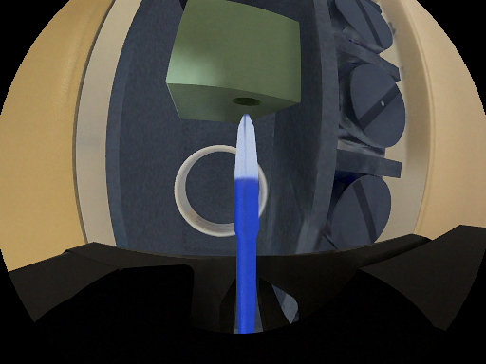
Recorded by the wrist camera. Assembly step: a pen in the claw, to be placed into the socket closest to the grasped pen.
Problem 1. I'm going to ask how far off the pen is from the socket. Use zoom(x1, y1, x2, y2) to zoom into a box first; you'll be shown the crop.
zoom(190, 70, 330, 210)
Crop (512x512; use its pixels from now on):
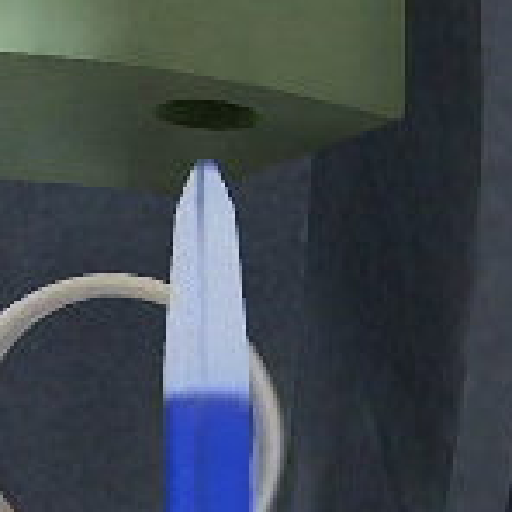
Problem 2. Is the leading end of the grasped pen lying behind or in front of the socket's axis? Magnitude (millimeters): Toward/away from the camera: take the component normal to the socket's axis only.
Behind, 2.5 mm
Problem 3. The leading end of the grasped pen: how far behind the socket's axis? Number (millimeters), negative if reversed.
2.5
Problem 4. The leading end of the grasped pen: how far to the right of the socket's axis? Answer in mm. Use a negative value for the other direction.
0.2
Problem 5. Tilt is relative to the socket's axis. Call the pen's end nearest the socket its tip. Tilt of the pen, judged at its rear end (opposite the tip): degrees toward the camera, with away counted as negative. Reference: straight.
17°
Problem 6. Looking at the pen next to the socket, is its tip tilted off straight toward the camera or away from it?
Its tip is tilted off away from the camera.
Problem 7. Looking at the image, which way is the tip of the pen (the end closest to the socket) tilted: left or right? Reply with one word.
left
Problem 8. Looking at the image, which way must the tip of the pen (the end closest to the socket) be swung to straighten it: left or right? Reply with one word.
right
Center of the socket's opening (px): (207, 115)
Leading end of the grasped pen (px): (205, 163)
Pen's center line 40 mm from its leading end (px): (206, 434)
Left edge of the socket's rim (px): (152, 112)
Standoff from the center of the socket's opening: 6.7 mm
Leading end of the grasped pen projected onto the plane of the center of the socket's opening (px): (208, 120)
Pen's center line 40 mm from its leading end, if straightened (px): (184, 428)
